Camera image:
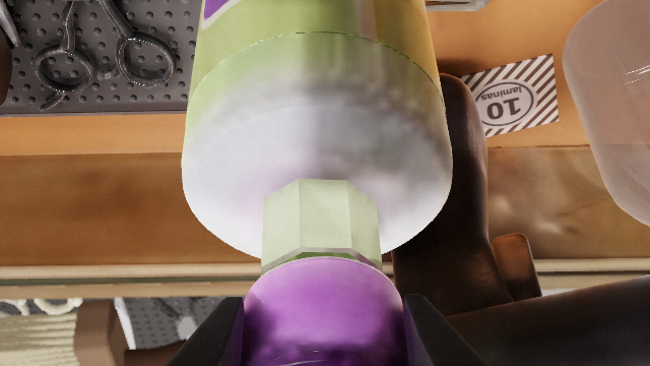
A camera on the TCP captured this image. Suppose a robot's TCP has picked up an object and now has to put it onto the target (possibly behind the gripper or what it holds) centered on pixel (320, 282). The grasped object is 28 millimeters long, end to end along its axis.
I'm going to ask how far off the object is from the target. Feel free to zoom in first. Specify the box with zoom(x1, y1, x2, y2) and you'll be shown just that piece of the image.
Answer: zoom(190, 126, 430, 366)
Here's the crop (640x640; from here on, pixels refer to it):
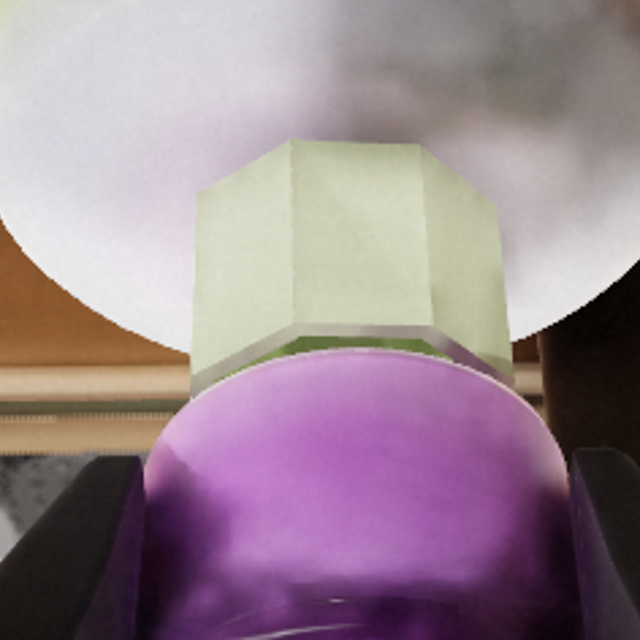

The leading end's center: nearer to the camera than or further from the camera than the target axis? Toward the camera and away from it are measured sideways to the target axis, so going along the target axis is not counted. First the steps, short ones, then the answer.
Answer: Leading end at (354,481), target at (348,416)
Gap along the axis ≈ 4.0 mm
Pushed straight on, it lands at (352,428)
Its miss has a component of 12.7 px further from the camera
Scale that way ≈ 8.19 px/mm
Offset = 12.7 / 8.19 = 1.6 mm
=> further

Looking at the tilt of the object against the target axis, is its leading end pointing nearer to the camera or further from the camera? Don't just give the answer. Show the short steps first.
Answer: Leading end at (354,481)
10 mm back along its center line: (358,612)
If it were straight, that would be at (357,623)
The difference has a component of 9.4 px nearer to the camera
At about 7.54 px/mm, that's 9.4 / 7.54 = 1.2 mm
Its rear end leans asin(1.2 / 10) = 7° that way, so its leading end points further from the camera
=> further

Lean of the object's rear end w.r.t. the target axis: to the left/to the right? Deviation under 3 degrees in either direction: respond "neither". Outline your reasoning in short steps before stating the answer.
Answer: Leading end at (354,481)
10 mm back along its center line: (358,612)
If it were straight, that would be at (357,623)
The difference has a component of 0.5 px to the right
At about 16.3 px/mm, that's 0.5 / 16.3 = 0.0 mm
Its rear end leans asin(0.0 / 10) = 0° that way
=> neither

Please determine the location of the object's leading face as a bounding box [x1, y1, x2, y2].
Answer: [141, 339, 565, 604]

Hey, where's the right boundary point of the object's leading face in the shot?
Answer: (565,474)

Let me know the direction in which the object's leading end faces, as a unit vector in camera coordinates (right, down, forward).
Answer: [-0.03, -0.68, 0.74]

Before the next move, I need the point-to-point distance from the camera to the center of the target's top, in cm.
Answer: 12.7 cm

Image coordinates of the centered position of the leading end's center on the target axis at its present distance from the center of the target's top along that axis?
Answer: (349,469)
